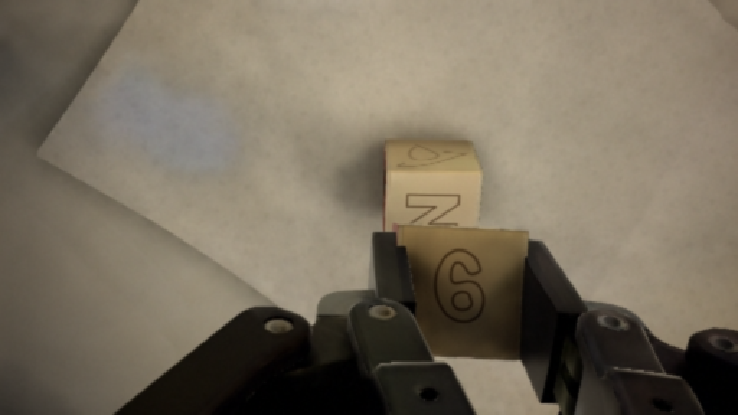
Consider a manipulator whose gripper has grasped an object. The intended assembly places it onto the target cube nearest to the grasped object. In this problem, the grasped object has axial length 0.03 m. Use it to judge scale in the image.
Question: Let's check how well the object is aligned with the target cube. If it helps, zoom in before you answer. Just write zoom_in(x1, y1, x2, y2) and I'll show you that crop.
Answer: zoom_in(300, 115, 600, 415)
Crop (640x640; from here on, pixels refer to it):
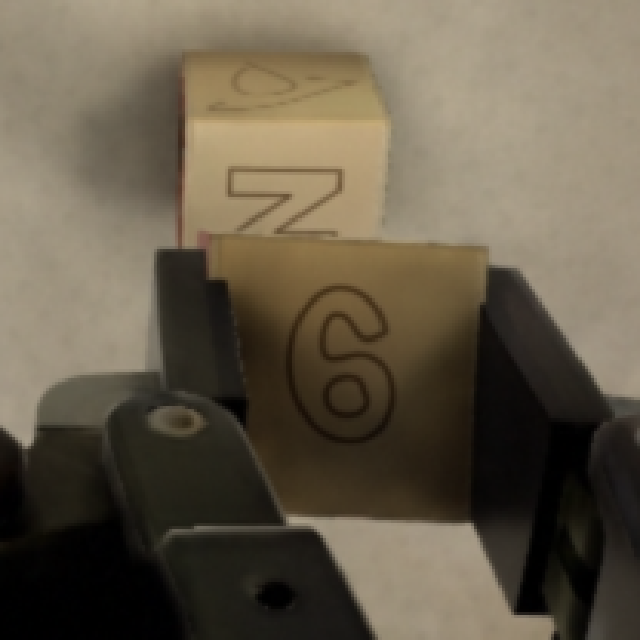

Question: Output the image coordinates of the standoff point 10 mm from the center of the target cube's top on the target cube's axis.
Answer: (288, 245)

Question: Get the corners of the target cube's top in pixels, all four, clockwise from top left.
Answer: (183, 118), (393, 121), (375, 304), (178, 301)

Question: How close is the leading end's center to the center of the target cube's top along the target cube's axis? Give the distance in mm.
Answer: 35.2 mm

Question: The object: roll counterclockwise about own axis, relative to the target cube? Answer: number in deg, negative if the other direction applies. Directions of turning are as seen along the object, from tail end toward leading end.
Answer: -2

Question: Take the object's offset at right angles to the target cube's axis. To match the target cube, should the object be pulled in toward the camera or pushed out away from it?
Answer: Pulled in

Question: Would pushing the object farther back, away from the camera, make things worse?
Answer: Yes

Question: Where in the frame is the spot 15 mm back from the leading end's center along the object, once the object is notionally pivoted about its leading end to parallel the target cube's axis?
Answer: (320, 420)

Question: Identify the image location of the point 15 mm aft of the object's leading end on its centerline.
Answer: (324, 365)

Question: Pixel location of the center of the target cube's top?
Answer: (282, 214)

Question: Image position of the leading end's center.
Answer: (308, 353)

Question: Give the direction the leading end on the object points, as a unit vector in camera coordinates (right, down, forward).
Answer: [-0.01, 0.01, 1.00]

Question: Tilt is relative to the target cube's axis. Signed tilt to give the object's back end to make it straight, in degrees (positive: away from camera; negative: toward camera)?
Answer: +25°

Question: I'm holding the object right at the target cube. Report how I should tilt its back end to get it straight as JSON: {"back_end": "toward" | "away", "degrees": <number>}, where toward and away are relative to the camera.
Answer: {"back_end": "away", "degrees": 25}

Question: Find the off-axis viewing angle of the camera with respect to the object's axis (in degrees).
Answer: 9

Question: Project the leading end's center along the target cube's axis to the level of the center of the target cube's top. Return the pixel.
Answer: (286, 228)

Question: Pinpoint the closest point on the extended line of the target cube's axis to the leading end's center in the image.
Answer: (304, 337)

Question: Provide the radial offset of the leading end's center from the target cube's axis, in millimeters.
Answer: 2.4
